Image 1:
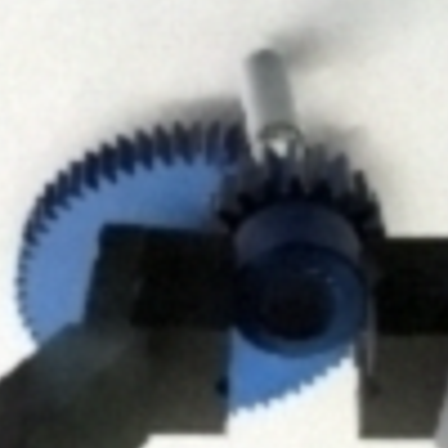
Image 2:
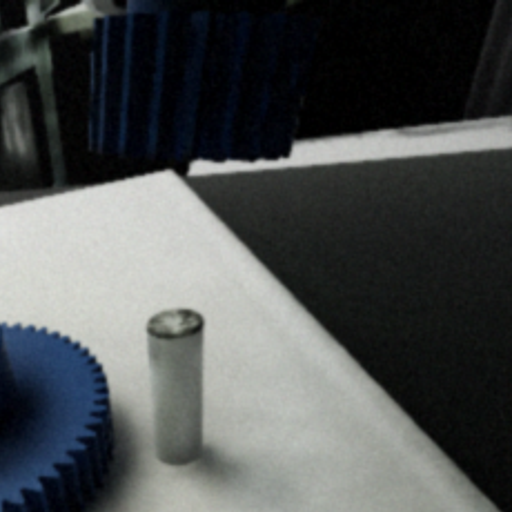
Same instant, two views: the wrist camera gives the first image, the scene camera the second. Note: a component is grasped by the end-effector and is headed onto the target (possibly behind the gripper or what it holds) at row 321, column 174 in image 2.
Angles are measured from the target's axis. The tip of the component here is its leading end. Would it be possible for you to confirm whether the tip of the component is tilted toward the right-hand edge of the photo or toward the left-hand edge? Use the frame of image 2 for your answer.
It is tilted toward the left-hand edge.
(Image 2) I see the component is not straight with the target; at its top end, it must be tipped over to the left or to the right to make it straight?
It must be tipped to the left.
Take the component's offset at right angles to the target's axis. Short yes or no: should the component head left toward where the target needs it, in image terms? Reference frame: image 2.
Yes
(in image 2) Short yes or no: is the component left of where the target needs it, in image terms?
No
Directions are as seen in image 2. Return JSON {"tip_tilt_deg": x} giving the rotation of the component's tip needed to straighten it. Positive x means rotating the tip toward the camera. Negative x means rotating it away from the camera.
{"tip_tilt_deg": -8}
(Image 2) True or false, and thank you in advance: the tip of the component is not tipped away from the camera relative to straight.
True
